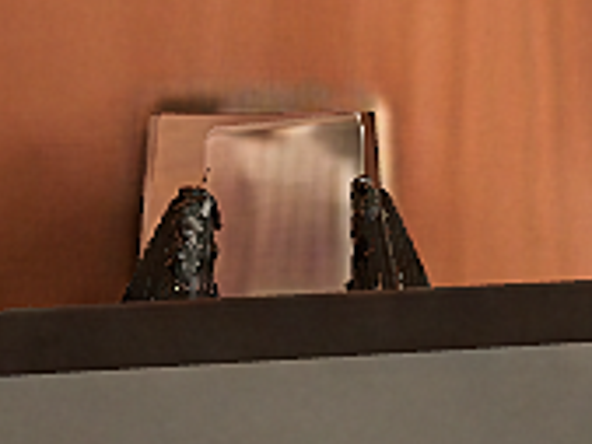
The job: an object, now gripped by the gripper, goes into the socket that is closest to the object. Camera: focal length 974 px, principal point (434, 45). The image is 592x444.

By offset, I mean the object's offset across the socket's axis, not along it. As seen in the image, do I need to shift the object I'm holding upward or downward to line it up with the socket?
upward
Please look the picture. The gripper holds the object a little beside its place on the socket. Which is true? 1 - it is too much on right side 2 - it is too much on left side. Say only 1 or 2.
1
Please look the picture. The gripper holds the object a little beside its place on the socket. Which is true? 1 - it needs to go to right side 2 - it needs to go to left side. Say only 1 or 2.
2
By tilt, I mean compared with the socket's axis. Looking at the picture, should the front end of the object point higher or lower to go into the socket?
lower
